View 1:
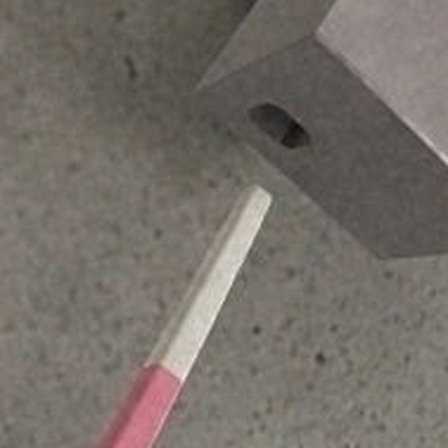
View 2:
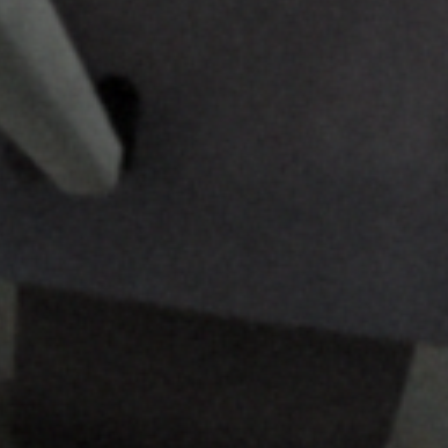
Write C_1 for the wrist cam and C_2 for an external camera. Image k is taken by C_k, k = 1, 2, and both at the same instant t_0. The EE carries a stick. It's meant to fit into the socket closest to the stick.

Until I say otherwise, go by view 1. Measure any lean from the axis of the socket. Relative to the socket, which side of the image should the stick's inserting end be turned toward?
Right
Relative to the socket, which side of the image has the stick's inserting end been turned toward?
Left
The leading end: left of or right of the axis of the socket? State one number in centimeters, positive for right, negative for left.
0.32
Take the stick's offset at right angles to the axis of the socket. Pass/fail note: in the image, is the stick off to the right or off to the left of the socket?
Off to the right
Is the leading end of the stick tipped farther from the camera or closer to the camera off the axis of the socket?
Farther
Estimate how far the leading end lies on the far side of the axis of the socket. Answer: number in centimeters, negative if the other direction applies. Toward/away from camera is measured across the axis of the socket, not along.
0.35
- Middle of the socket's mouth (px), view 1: (279, 126)
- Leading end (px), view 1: (259, 191)
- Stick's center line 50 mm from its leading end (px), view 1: (133, 429)
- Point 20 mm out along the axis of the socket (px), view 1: (220, 216)
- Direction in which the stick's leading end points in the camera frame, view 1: [0.45, -0.75, 0.48]
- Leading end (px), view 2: (90, 166)
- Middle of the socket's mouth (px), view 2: (70, 127)
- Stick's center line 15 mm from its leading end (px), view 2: (48, 106)
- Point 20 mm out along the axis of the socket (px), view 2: (6, 130)
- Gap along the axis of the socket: 1.10 cm
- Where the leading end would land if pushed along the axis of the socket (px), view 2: (115, 160)
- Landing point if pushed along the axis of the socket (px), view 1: (290, 143)
